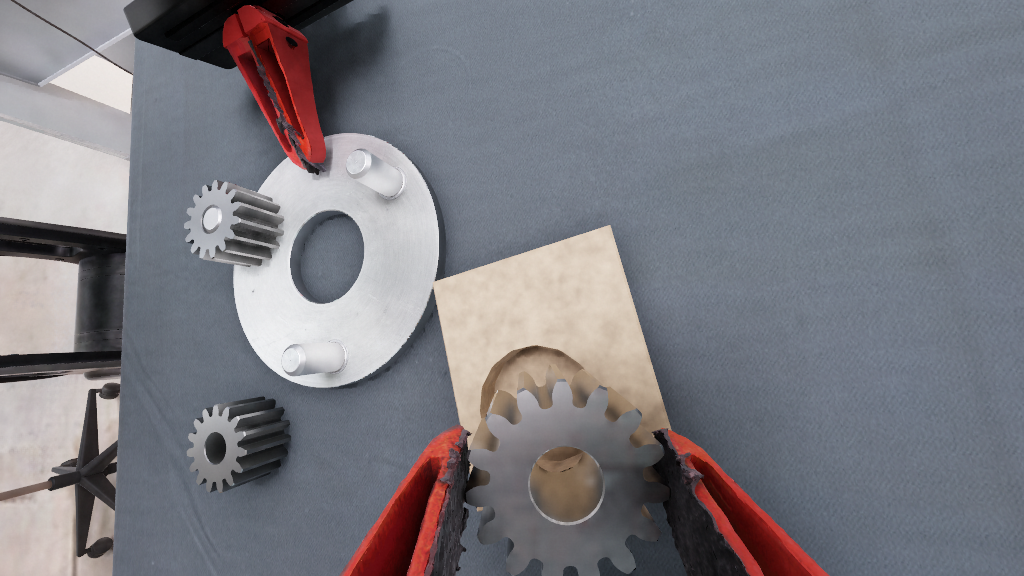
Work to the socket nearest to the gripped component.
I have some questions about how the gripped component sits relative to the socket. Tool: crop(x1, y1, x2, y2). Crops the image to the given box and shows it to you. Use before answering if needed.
crop(400, 216, 760, 576)
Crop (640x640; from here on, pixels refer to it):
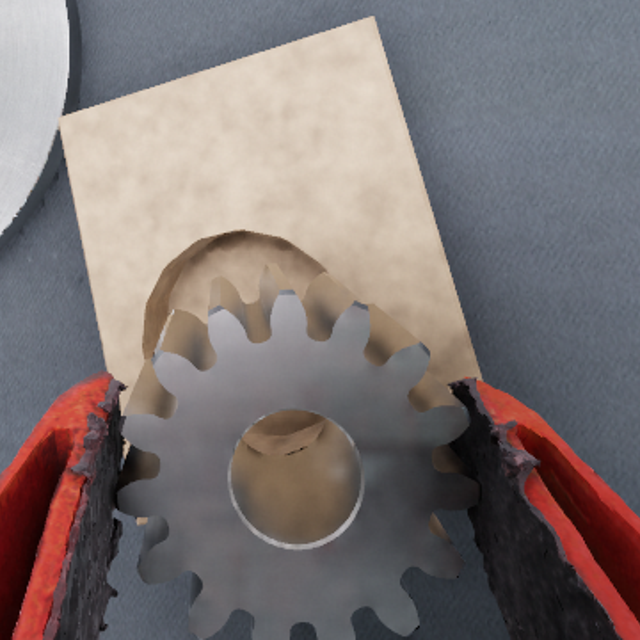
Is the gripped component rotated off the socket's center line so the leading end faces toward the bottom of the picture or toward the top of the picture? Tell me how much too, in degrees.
2° up
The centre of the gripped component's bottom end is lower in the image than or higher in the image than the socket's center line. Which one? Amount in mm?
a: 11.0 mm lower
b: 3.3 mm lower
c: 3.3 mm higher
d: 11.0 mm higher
b
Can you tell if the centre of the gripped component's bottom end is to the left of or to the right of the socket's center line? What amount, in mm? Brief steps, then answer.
Leading end at x=277, y=404, socket at x=244, y=342
Gap along the axis ≈ 26.6 mm
Pushed straight in, it lands at x=306, y=364
Its miss has a component of 62.6 px right
Scale that way ≈ 5.09 px/mm
Offset = 62.6 / 5.09 = 12.3 mm
So: 12.3 mm right
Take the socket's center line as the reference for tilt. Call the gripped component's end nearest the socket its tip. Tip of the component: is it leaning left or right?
Left.
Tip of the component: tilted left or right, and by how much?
Left by 17°
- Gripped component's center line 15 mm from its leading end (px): x=287, y=442
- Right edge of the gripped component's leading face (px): x=418, y=403
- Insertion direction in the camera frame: [0.32, 0.11, 0.94]
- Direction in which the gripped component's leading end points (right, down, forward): [0.03, 0.08, 1.00]
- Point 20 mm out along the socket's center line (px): x=213, y=365
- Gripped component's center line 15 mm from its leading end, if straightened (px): x=253, y=436
